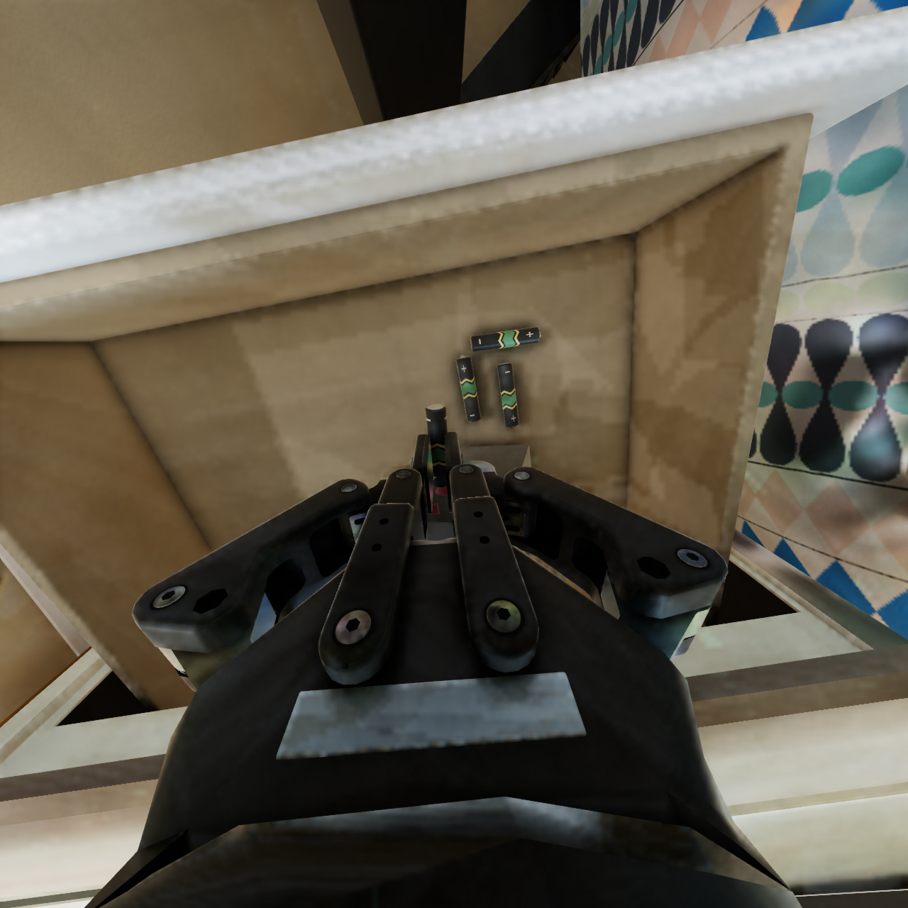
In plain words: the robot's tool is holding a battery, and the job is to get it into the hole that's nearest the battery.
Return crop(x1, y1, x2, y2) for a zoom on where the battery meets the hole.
crop(410, 400, 510, 500)
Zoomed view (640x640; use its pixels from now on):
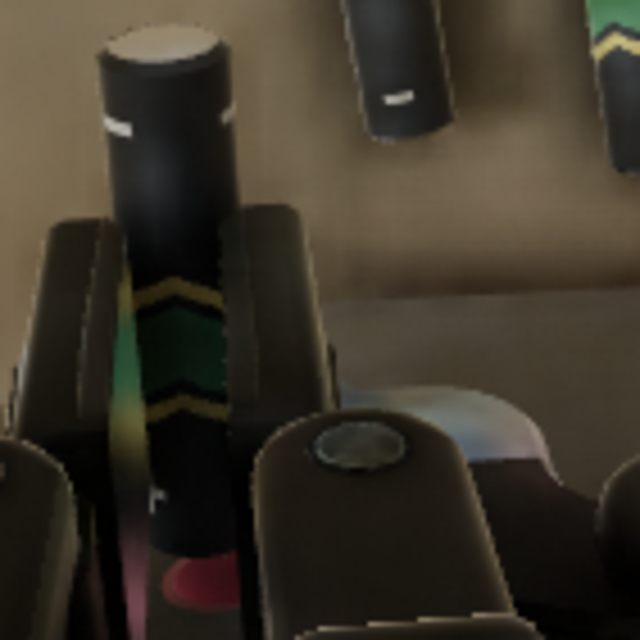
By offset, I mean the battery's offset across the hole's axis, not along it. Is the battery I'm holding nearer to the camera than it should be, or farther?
It's farther than it should be.
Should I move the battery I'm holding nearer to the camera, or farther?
I should move it nearer.
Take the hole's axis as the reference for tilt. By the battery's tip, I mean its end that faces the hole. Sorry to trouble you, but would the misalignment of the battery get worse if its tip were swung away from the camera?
Yes
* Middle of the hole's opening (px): (235, 572)
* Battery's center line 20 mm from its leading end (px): (186, 331)
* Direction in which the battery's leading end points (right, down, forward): [0.05, 0.88, 0.47]
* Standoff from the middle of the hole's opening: 2.2 mm
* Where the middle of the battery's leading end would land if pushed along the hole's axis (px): (208, 567)
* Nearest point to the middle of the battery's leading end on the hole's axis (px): (230, 548)
